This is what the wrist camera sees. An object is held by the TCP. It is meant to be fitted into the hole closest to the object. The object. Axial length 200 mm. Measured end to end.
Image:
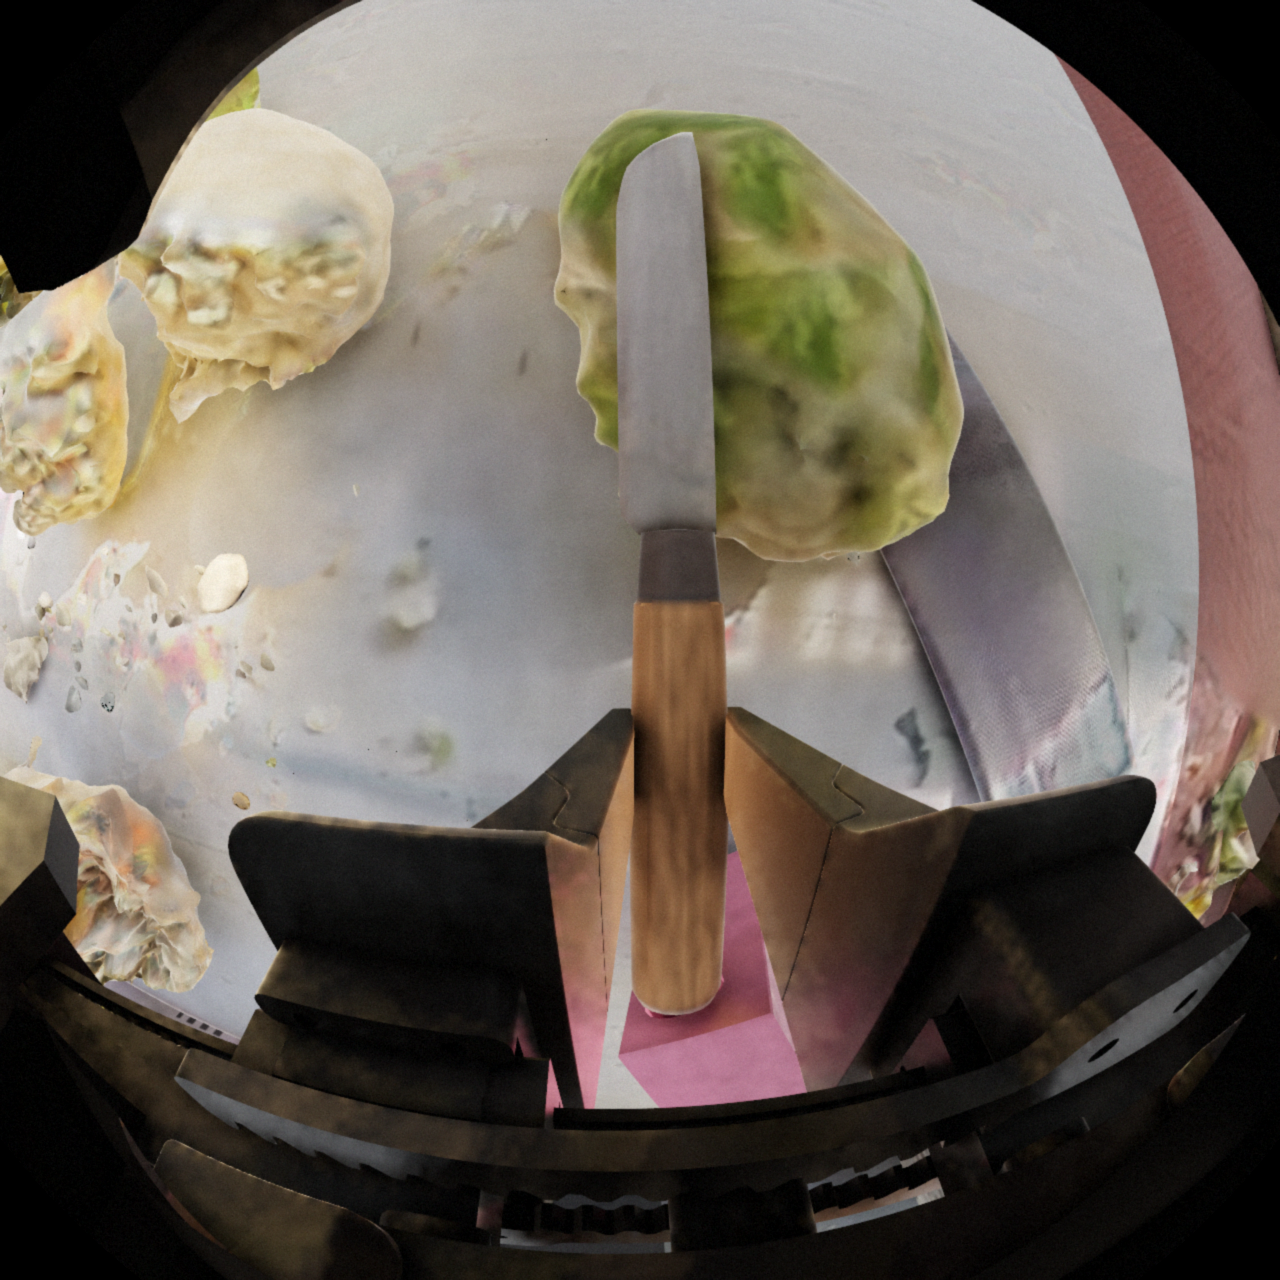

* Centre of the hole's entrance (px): (683, 993)
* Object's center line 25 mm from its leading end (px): (677, 923)
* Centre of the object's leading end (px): (675, 998)
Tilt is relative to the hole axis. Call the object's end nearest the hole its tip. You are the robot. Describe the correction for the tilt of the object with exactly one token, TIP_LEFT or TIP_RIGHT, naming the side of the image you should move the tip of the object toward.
TIP_RIGHT
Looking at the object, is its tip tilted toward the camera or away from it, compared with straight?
away
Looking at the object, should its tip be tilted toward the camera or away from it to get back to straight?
toward
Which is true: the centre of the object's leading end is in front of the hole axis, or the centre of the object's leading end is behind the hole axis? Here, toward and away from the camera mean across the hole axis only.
In front
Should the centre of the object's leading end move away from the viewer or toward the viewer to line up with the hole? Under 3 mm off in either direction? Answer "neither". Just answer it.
Away
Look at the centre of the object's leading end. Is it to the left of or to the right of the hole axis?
Left
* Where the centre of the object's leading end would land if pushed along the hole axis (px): (683, 1010)
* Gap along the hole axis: 5 mm
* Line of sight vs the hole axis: 53.5°
